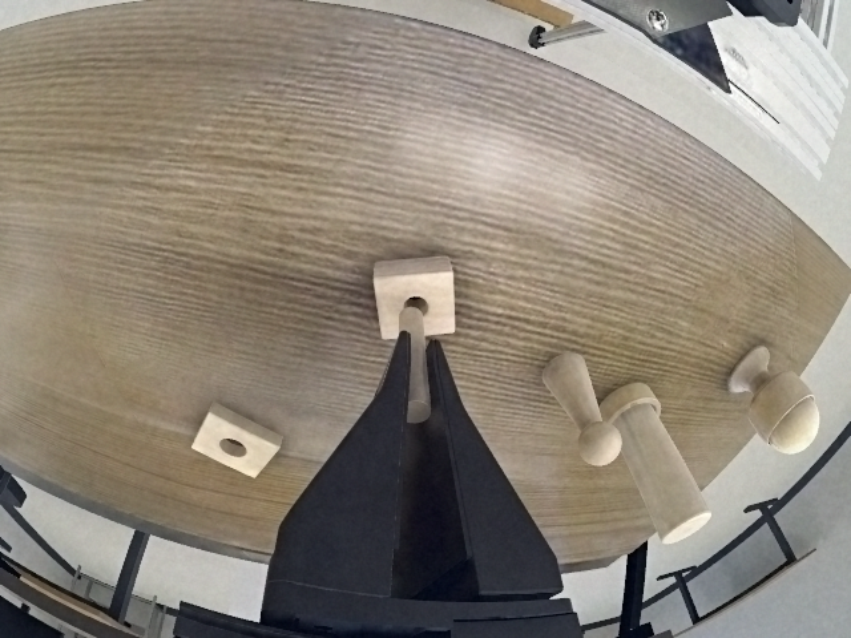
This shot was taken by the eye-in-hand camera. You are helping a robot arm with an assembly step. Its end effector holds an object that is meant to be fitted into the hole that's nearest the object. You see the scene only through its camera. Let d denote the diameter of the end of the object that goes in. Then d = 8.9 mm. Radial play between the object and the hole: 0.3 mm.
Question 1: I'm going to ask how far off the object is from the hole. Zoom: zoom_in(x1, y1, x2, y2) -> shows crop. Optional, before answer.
zoom_in(320, 240, 460, 380)
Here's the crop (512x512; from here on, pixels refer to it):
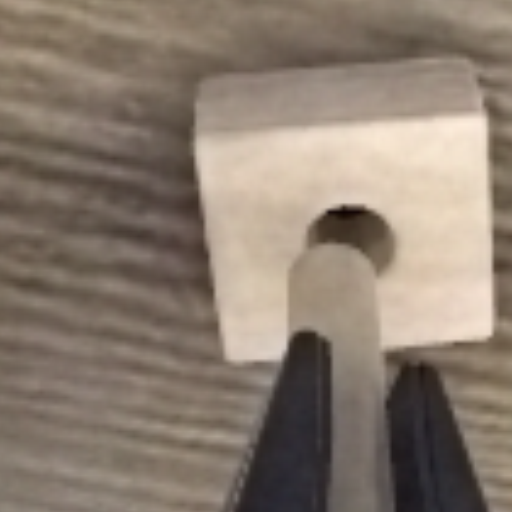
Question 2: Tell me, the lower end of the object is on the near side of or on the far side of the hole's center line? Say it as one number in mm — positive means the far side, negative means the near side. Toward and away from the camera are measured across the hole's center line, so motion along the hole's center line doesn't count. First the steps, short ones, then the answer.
Leading end at [331, 277], hole at [349, 248]
Gap along the axis ≈ 8.5 mm
Pushed straight in, it lands at [328, 234]
Its miss has a component of 15.4 px to the near side
Scale that way ≈ 8.11 px/mm
Offset = 15.4 / 8.11 = 1.9 mm
Final answer: -1.9
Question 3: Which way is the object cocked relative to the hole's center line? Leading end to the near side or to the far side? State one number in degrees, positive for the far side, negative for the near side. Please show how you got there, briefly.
Leading end at [331, 277]
30 mm back along its center line: [340, 471]
If it were straight, that would be at [345, 470]
The difference has a component of 0.8 px to the far side
At about 9.15 px/mm, that's 0.8 / 9.15 = 0.1 mm
Its back end leans asin(0.1 / 30) = 0° that way
Final answer: 0
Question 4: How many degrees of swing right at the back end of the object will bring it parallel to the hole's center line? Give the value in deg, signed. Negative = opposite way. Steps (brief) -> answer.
Leading end at [331, 277]
30 mm back along its center line: [340, 471]
If it were straight, that would be at [345, 470]
The difference has a component of 5.0 px left
At about 12.0 px/mm, that's 5.0 / 12.0 = 0.4 mm
Its back end leans asin(0.4 / 30) = 1° that way, so its leading end points right
Final answer: 1
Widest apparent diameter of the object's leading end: 88 px
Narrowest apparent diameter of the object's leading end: 74 px
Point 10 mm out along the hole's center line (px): [354, 299]
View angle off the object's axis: 33 deg
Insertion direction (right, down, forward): [-0.07, -0.54, 0.84]
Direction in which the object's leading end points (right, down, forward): [-0.05, -0.54, 0.84]
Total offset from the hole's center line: 2.8 mm
